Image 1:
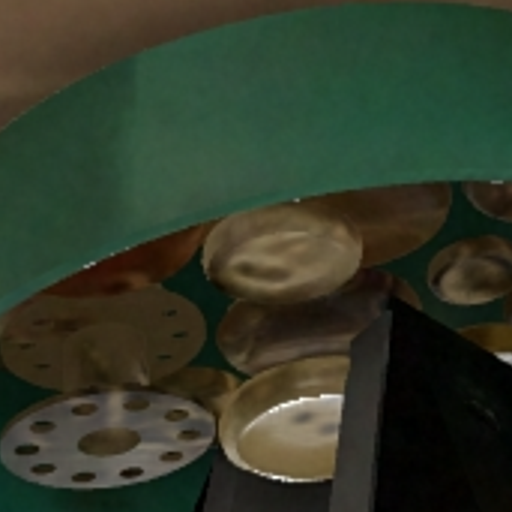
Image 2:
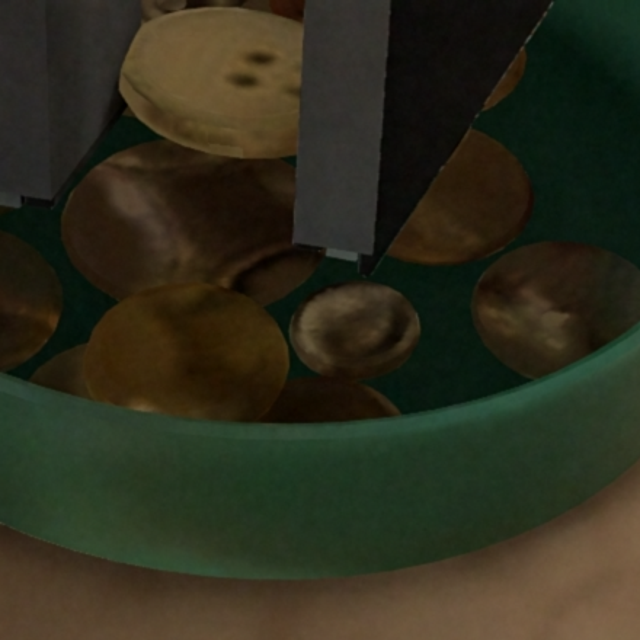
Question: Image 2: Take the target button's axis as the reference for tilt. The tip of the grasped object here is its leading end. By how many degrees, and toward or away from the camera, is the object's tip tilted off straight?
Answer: 6 degrees, toward the camera.

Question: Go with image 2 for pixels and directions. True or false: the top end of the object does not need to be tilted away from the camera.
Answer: True

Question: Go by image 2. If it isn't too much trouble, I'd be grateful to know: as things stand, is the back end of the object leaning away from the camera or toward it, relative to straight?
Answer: Away

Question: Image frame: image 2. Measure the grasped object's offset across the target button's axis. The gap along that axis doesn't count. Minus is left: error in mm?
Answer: 4.5 mm

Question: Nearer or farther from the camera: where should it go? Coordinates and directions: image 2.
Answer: nearer

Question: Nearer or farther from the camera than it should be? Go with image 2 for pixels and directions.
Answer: farther

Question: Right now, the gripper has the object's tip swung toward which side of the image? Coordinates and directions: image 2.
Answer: Left

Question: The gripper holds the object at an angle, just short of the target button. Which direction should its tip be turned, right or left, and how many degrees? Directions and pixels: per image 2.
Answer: Right, 2 degrees
